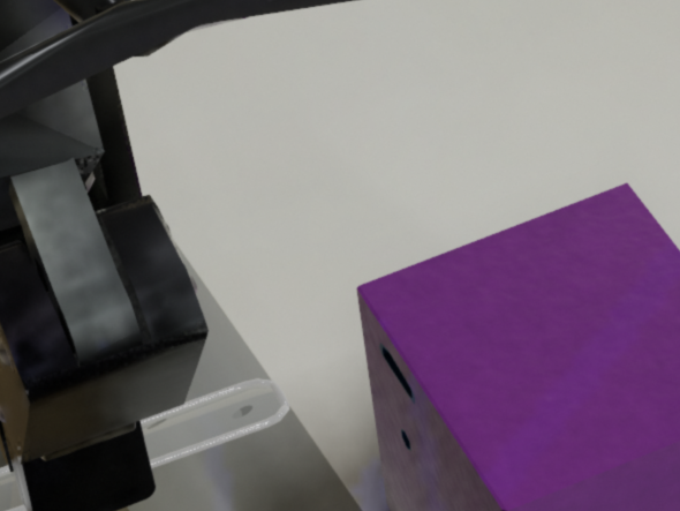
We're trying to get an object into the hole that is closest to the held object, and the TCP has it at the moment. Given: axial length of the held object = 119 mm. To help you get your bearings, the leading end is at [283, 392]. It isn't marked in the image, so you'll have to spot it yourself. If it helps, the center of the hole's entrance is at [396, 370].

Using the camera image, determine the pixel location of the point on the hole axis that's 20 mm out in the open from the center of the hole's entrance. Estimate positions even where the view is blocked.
[289, 412]

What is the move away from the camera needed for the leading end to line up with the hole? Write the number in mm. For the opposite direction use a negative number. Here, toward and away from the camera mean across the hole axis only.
-1

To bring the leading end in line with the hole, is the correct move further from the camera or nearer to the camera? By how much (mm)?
Nearer, 1 mm

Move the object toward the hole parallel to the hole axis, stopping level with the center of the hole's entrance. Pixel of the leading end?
[388, 351]

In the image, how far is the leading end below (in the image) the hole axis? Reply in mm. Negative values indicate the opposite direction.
-3

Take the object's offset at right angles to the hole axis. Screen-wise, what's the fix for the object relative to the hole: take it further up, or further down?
Take it further down on the screen.

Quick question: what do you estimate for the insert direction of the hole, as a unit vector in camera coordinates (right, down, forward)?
[0.91, -0.35, 0.24]

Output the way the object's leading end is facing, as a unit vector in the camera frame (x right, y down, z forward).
[0.91, -0.33, 0.25]

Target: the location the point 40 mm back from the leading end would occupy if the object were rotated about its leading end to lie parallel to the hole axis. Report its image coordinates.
[61, 479]
